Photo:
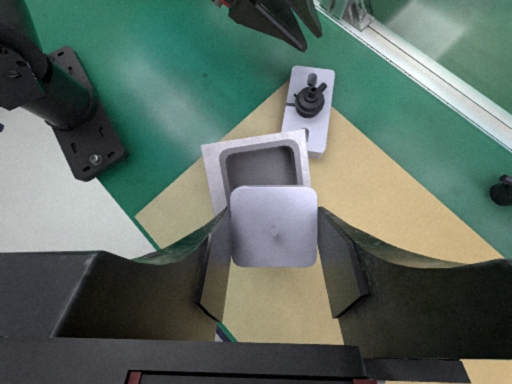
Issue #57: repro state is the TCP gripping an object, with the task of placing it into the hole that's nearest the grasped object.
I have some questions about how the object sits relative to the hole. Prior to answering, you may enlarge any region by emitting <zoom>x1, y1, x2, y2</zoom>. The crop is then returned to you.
<zoom>100, 120, 340, 360</zoom>
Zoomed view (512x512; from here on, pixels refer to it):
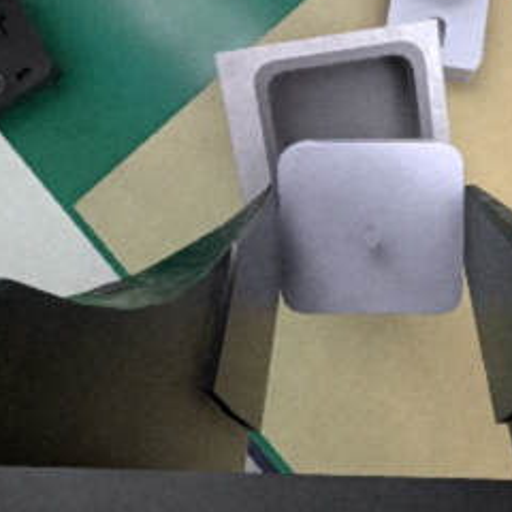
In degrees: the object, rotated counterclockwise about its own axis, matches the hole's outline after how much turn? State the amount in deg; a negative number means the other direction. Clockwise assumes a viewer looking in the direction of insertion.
8
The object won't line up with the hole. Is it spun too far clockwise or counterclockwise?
It's spun 8° too far clockwise.
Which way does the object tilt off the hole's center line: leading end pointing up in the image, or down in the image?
Down
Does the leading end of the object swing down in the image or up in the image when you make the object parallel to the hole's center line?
Up
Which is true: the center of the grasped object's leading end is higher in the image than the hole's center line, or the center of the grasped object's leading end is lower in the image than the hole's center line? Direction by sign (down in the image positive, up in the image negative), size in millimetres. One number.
25.2
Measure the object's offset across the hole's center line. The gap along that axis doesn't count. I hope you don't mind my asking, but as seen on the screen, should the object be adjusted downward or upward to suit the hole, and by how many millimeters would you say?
Upward, 25.2 mm
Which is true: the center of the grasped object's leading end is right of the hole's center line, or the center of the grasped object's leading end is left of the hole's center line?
Right
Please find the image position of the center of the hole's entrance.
(347, 131)
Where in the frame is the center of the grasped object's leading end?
(368, 214)
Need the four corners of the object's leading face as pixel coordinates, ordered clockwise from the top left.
(286, 140), (449, 137), (448, 288), (290, 288)
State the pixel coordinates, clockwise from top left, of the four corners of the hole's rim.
(264, 73), (411, 51), (427, 187), (287, 207)
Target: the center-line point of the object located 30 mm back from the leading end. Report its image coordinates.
(371, 238)
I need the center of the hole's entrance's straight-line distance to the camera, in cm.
17.7 cm
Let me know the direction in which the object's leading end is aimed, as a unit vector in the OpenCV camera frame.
[0.04, -0.08, 1.00]
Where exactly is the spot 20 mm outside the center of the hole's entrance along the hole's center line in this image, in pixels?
(349, 139)
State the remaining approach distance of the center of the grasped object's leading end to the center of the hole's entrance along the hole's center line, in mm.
Unclear from nearly end-on: about 18 to 37 mm. A side view would settle it.
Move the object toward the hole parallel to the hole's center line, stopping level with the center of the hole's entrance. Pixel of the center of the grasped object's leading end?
(363, 194)
